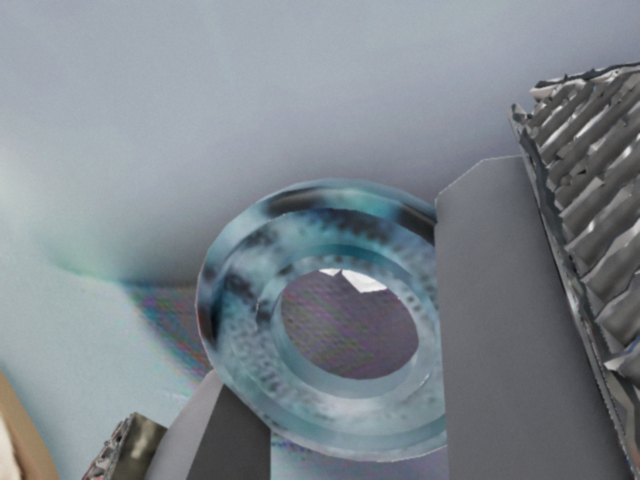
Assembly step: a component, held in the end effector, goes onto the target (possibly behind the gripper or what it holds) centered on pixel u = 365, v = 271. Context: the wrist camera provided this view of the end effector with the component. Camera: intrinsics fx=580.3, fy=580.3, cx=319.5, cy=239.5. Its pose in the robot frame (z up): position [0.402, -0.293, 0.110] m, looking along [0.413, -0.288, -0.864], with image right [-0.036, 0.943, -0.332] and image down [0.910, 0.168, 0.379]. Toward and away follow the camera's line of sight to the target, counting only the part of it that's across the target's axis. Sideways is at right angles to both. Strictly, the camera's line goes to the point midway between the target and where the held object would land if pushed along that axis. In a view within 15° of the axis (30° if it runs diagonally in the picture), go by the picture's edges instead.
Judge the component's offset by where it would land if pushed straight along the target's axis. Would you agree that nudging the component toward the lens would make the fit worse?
Yes

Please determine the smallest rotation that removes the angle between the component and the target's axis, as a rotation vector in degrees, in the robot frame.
[4, -1, 0]

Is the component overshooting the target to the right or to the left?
right

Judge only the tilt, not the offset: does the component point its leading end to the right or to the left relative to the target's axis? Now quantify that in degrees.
left, 4°

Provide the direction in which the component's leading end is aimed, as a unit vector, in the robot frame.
[-0.01, -0.07, -1.00]

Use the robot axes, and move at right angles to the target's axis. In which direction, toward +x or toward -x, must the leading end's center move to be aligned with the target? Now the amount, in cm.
+x, 0.15 cm

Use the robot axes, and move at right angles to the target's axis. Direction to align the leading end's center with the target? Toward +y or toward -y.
-y
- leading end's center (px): [349, 319]
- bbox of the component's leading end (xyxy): [211, 177, 505, 437]
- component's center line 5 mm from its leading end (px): [341, 337]
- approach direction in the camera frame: [0.33, -0.38, 0.86]
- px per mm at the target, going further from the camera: 4.6
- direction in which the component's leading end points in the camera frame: [0.27, -0.40, 0.87]
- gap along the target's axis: 1.97 cm
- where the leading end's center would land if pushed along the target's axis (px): [379, 267]
